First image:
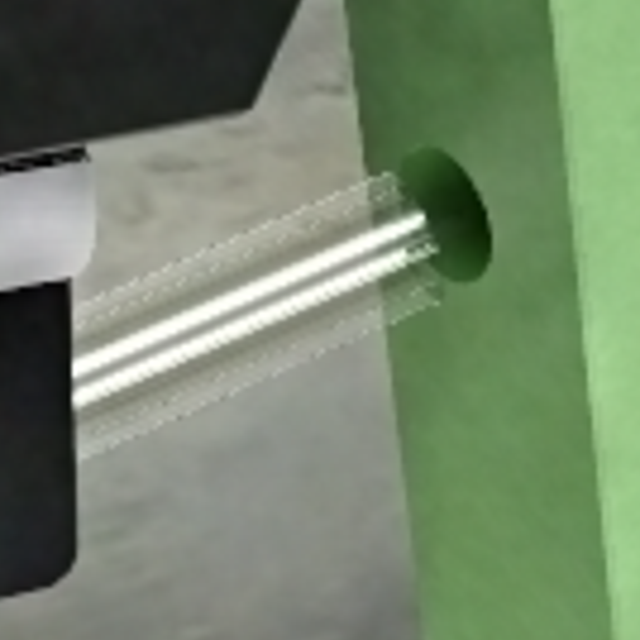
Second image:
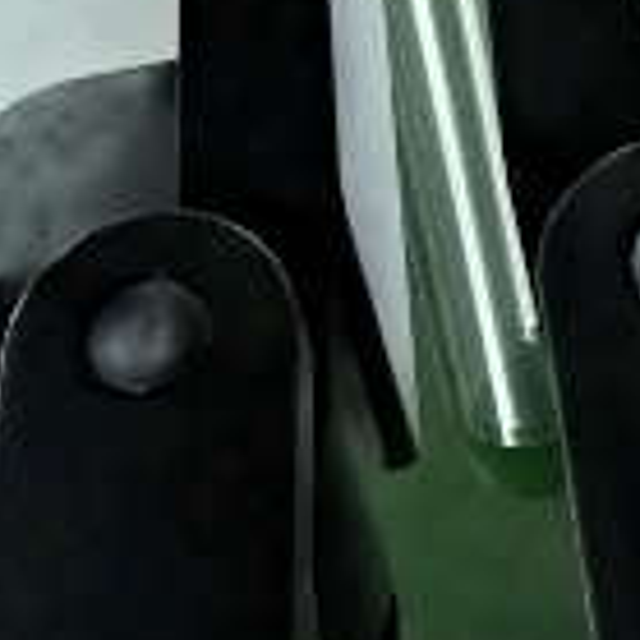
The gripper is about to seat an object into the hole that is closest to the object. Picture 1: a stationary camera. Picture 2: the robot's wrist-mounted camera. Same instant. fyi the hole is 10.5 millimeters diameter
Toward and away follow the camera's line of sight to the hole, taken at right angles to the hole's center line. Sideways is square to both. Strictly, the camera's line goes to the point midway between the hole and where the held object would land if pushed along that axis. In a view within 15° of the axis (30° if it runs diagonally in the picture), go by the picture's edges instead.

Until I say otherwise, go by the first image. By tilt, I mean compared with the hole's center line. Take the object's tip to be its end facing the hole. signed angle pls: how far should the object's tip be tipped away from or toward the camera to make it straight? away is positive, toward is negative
+17.3°
